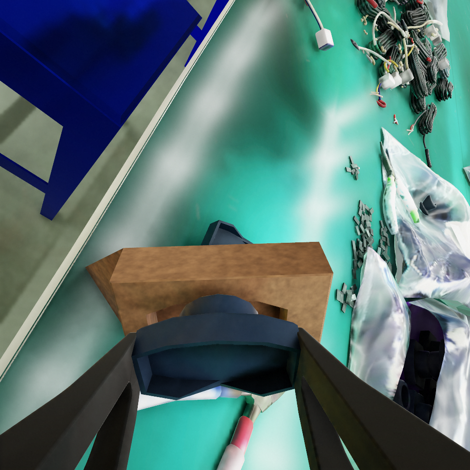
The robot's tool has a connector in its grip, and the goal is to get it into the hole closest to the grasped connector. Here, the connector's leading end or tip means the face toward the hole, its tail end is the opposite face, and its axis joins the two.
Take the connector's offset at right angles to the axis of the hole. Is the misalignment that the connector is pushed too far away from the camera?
No
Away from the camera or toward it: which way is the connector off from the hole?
toward
